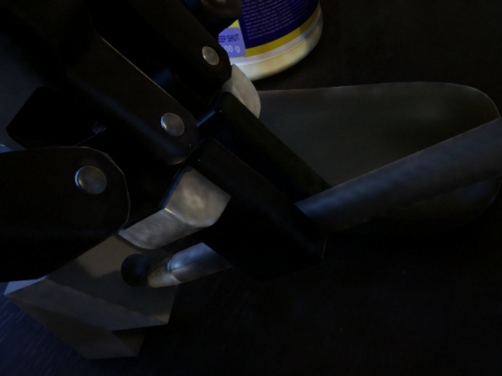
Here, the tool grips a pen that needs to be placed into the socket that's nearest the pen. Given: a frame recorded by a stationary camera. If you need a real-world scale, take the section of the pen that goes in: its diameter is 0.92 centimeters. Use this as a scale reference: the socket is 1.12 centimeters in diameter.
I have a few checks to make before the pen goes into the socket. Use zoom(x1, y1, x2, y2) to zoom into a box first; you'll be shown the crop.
zoom(100, 210, 200, 310)
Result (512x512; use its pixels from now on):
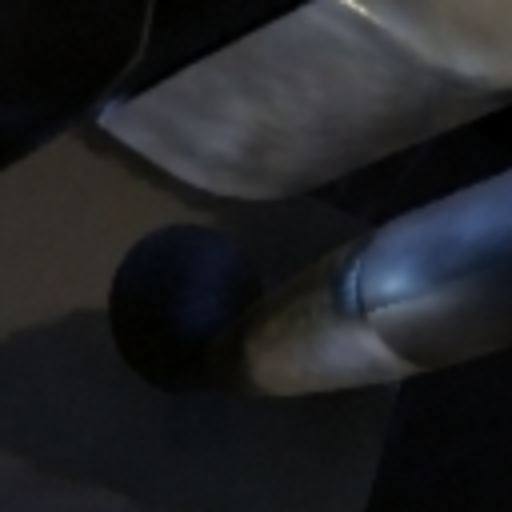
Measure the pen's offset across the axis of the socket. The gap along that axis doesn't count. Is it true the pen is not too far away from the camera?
No
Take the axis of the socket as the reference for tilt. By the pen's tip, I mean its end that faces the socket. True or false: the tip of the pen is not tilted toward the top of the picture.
True
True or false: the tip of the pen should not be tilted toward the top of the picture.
False
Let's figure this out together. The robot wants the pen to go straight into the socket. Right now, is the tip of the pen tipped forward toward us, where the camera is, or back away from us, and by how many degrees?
Forward toward us, 3.1 degrees.
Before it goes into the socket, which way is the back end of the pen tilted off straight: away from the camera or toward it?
The back end is tilted 3.1° away from the camera.
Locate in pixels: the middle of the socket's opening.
(188, 308)
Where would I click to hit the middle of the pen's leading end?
(231, 364)
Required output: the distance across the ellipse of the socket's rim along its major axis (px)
173 px
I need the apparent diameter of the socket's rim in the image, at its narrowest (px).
155 px
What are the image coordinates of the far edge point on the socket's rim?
(262, 288)
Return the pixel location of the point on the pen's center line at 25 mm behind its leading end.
(456, 279)
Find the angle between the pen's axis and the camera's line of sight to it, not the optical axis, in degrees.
32.6 degrees
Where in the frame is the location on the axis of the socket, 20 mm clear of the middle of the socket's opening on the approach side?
(351, 259)
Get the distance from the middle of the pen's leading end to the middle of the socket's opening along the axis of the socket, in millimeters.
1 mm
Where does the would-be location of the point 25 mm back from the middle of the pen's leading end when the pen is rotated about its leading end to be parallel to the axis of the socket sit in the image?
(445, 308)
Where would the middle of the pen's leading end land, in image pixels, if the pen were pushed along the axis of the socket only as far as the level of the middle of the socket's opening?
(226, 365)
